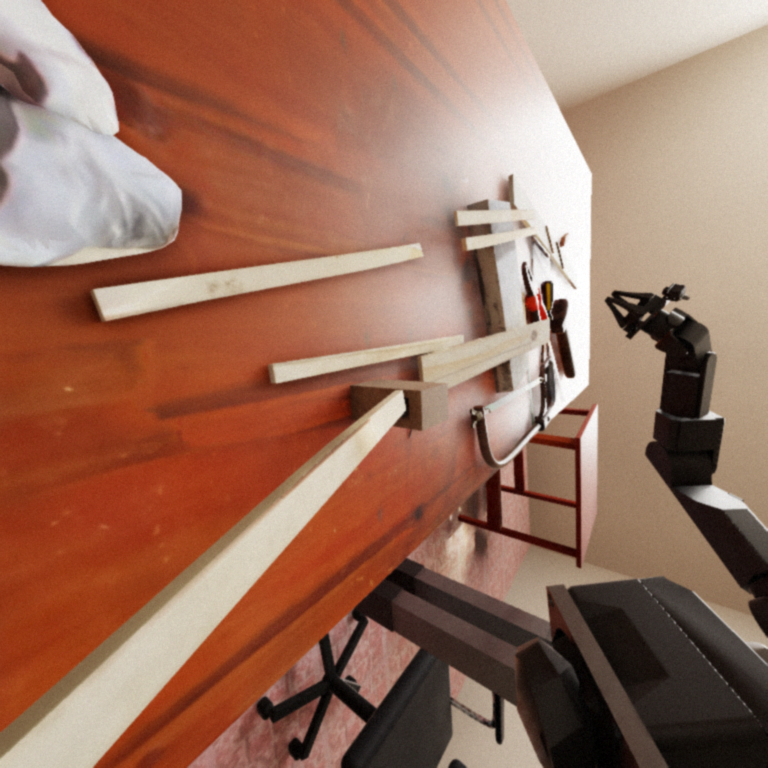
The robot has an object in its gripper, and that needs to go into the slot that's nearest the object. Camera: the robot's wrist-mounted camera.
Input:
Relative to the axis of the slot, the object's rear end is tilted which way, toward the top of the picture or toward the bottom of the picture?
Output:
Down
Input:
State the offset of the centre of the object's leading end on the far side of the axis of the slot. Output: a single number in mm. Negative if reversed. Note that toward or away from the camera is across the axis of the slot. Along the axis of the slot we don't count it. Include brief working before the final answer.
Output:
Leading end at (400, 400), slot at (404, 408)
Gap along the axis ≈ 15.0 mm
Pushed straight in, it lands at (412, 396)
Its miss has a component of 10.6 px nearer to the camera
Scale that way ≈ 1.01 px/mm
Offset = 10.6 / 1.01 = 10.5 mm
=> -10.5
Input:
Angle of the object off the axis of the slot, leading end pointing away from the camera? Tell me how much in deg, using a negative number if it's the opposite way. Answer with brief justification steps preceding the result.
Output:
Leading end at (400, 400)
50 mm back along its center line: (374, 425)
If it were straight, that would be at (354, 413)
The difference has a component of 12.6 px nearer to the camera
At about 1.13 px/mm, that's 12.6 / 1.13 = 11.2 mm
Its rear end leans asin(11.2 / 50) = 13° that way, so its leading end points further from the camera
=> 13
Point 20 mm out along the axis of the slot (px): (389, 413)
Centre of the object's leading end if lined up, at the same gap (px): (393, 412)
